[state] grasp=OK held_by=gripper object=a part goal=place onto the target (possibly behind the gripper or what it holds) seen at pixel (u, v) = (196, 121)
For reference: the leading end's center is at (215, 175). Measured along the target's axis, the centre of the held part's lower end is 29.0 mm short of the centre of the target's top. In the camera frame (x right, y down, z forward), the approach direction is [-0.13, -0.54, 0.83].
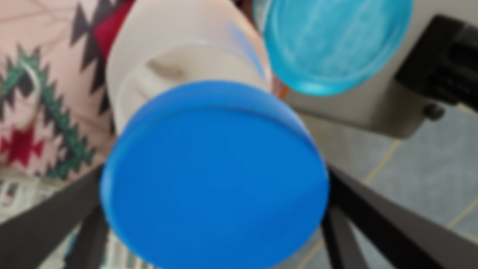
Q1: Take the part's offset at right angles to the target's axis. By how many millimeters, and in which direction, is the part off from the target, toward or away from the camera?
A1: 7.9 mm away from the camera
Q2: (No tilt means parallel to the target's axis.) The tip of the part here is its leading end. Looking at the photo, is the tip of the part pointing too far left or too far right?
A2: It's pointing too far right.
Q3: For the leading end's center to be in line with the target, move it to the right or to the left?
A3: Left
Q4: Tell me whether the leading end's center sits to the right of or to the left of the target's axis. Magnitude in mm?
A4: 4.4 mm right
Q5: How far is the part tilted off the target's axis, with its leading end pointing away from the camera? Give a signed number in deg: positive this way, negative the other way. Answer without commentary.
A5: 6
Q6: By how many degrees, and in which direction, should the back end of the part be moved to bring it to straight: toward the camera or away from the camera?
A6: 6°, away from the camera
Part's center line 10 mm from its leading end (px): (215, 191)
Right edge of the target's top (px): (273, 110)
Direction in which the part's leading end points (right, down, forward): [-0.02, -0.46, 0.89]
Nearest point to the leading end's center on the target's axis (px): (201, 161)
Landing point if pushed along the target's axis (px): (207, 134)
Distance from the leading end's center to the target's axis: 9.0 mm
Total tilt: 8°
